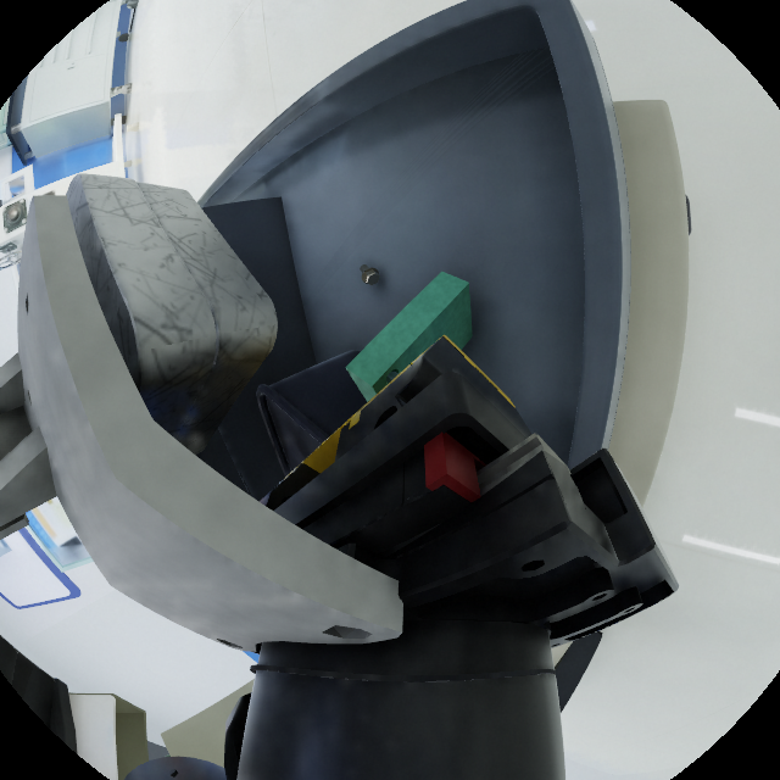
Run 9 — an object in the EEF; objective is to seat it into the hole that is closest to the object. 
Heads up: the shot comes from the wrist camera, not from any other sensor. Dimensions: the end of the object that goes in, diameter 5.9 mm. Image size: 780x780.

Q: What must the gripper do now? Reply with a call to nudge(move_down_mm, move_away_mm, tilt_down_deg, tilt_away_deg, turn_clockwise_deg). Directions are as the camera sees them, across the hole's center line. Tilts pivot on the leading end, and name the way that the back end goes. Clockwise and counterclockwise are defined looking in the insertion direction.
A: nudge(-0.4, 1.8, 0, 10, 0)
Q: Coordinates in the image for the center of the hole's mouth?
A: (392, 377)
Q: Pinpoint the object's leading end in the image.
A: (391, 377)
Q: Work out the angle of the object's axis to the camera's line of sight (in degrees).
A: 50°
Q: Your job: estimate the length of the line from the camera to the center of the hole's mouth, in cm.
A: 14.4 cm
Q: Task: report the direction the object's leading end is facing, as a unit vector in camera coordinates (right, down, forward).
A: [-0.63, -0.46, 0.63]
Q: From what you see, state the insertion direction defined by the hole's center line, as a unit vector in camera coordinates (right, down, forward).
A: [-0.72, -0.50, 0.48]
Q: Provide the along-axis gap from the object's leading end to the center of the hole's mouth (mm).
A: 0.7 mm
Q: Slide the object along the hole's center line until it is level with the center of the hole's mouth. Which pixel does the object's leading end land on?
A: (390, 376)
